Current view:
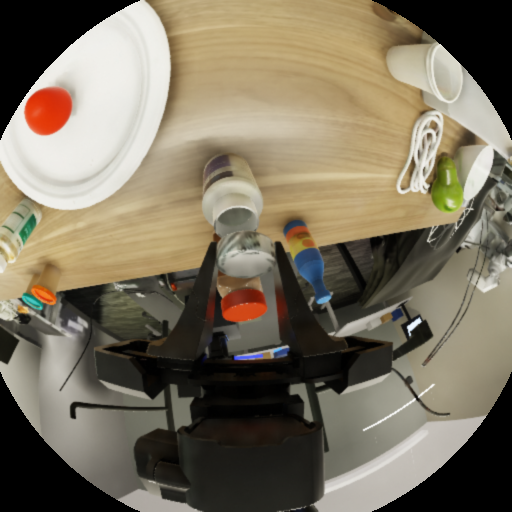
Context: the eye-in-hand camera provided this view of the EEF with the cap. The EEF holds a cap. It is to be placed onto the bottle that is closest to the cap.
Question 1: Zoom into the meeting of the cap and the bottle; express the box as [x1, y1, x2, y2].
[170, 200, 290, 320]
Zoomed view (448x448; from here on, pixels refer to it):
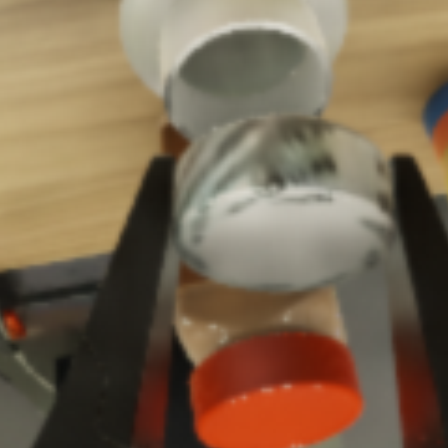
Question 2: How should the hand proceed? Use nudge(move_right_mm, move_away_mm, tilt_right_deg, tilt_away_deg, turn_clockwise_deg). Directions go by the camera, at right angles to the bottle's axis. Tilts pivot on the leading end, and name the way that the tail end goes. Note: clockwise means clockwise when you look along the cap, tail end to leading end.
nudge(-2.7, -14.2, 9, -9, 0)
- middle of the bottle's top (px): [249, 92]
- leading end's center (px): [281, 171]
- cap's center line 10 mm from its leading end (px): [282, 218]
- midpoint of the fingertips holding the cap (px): [272, 162]
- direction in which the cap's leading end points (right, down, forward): [-0.05, -0.87, 0.50]
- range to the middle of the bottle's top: 12.9 cm
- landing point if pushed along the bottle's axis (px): [275, 144]
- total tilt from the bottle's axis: 13 degrees
